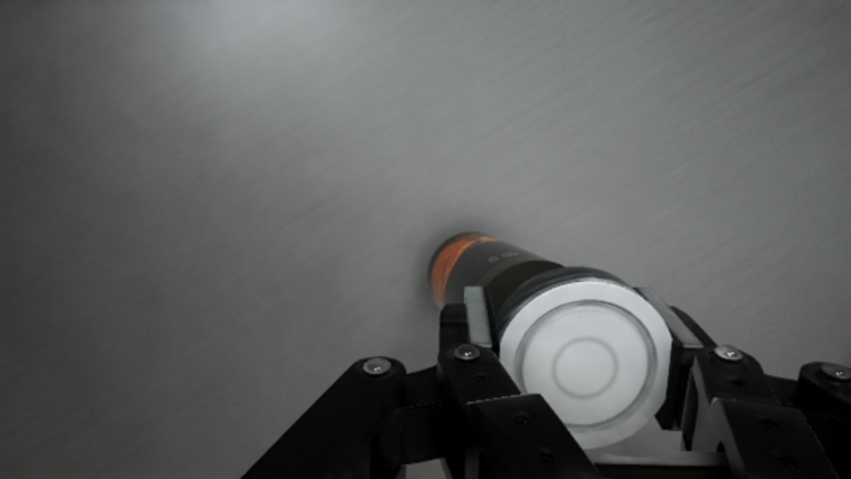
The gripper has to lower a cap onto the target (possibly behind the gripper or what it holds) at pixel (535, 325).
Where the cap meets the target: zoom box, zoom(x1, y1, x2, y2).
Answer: zoom(370, 130, 710, 470)
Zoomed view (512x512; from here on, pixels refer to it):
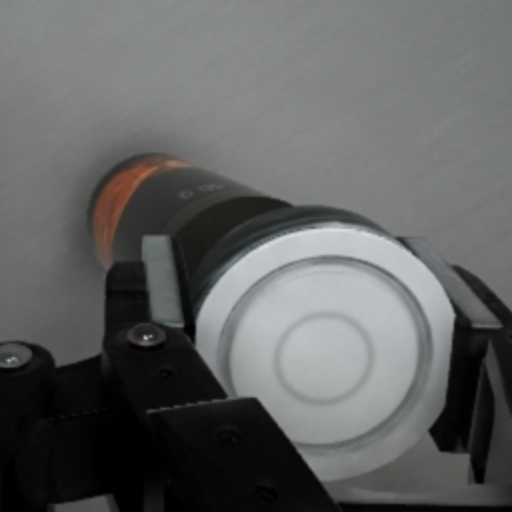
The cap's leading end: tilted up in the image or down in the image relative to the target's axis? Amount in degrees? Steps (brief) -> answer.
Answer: Leading end at [303, 325]
10 mm back along its center line: [319, 351]
If it were straight, that would be at [329, 345]
The difference has a component of 6.2 px down in the image
At about 6.41 px/mm, that's 6.2 / 6.41 = 1.0 mm
Its back end leans asin(1.0 / 10) = 6° that way, so its leading end points up in the image
=> up, 6°
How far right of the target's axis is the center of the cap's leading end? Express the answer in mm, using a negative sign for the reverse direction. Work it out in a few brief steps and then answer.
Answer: Leading end at [303, 325], target at [249, 293]
Gap along the axis ≈ 37.1 mm
Pushed straight on, it lands at [232, 271]
Its miss has a component of 17.4 px left
Scale that way ≈ 4.72 px/mm
Offset = 17.4 / 4.72 = 3.7 mm
=> -3.7
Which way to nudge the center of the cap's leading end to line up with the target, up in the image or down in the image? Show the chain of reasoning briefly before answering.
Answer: Leading end at [303, 325], target at [249, 293]
Gap along the axis ≈ 37.1 mm
Pushed straight on, it lands at [232, 271]
Its miss has a component of 22.6 px up in the image
Scale that way ≈ 4.81 px/mm
Offset = 22.6 / 4.81 = 4.7 mm
=> down
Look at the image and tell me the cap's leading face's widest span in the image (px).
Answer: 251 px
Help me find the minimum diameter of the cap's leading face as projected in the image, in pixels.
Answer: 230 px
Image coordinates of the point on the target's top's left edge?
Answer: [152, 297]
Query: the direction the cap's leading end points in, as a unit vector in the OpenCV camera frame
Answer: [0.00, -0.22, 0.98]
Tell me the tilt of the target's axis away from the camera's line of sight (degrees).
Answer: 24°
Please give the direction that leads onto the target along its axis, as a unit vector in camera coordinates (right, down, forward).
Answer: [-0.15, -0.12, 0.98]
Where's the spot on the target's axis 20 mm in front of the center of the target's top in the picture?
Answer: [285, 322]
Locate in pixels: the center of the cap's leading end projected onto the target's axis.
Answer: [324, 352]
